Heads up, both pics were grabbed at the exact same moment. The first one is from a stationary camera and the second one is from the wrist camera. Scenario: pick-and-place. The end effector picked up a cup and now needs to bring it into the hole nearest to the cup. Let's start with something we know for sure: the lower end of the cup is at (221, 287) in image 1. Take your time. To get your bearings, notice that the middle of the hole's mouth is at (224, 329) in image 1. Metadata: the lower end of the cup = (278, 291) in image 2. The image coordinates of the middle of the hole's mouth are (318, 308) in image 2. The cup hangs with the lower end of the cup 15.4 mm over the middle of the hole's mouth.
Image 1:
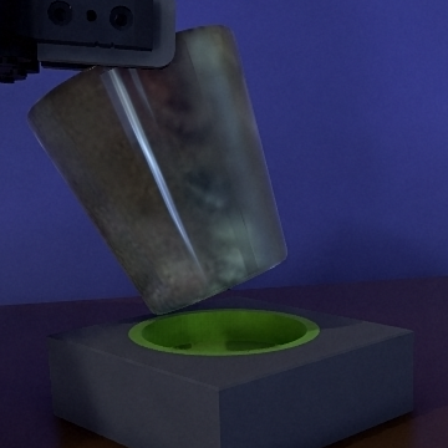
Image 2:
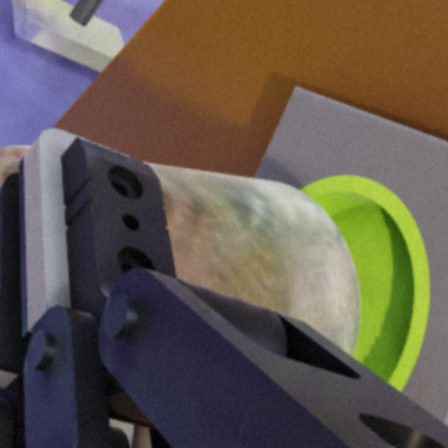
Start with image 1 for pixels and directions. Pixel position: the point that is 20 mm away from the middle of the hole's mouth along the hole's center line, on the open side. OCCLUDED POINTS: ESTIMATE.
(222, 272)

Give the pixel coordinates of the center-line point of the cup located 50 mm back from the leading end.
(160, 150)

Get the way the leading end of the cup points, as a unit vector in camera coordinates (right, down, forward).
[0.40, 0.91, 0.13]

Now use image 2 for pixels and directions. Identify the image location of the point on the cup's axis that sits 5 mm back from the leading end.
(264, 295)

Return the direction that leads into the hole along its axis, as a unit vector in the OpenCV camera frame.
[0.78, 0.38, 0.50]

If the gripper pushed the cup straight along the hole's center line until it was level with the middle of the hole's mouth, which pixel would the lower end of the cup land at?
(321, 307)

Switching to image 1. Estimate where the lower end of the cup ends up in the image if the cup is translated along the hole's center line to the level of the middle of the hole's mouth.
(223, 330)

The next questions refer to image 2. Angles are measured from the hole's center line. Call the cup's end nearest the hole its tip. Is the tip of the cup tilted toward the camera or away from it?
away

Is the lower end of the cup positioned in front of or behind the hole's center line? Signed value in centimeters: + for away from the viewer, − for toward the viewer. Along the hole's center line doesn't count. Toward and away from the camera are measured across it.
-0.1

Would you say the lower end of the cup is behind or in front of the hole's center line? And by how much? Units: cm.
In front, 0.1 cm

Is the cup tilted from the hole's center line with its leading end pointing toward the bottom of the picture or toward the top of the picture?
Up

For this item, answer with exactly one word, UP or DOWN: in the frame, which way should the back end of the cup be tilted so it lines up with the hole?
UP

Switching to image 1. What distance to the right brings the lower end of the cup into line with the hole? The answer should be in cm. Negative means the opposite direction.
0.0

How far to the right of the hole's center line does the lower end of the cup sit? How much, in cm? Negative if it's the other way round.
0.0

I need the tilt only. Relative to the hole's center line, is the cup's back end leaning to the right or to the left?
Left

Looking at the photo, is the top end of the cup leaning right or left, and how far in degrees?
Left, 22°
